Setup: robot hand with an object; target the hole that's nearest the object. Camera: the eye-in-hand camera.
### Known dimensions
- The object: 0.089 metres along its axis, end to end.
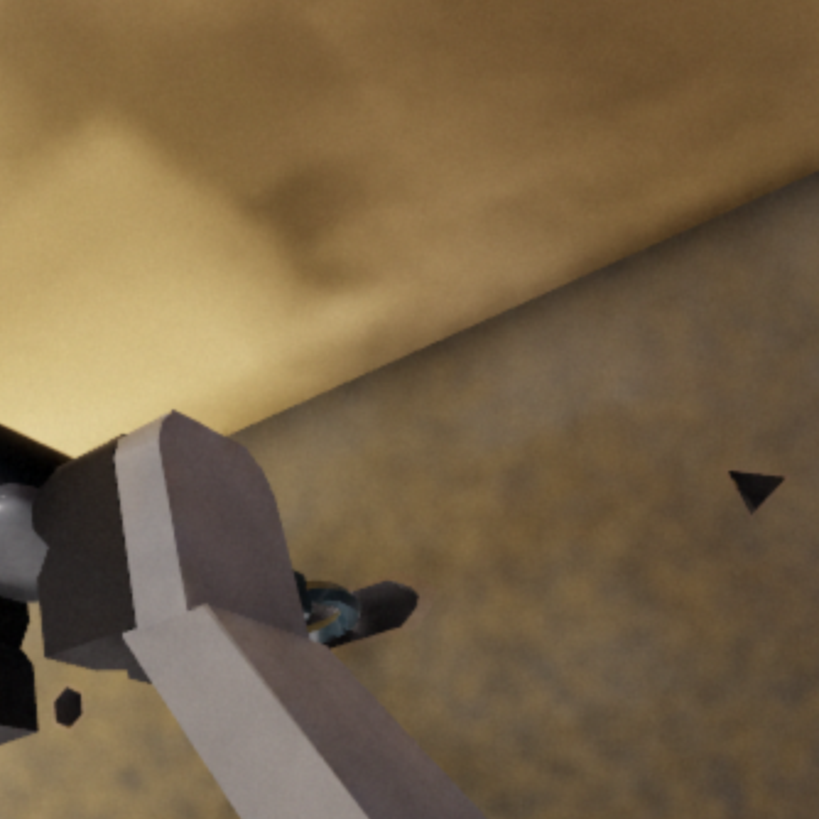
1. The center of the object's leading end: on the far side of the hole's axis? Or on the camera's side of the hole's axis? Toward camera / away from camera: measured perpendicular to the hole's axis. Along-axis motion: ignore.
Camera's side
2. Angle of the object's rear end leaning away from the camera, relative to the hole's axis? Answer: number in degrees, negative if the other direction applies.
-1
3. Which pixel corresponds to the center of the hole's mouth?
(350, 617)
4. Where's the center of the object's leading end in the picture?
(321, 636)
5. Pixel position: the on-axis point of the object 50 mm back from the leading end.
(98, 550)
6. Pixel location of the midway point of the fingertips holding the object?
(24, 505)
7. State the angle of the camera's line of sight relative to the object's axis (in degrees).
29°
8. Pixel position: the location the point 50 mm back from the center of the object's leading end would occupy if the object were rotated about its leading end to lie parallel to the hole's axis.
(95, 538)
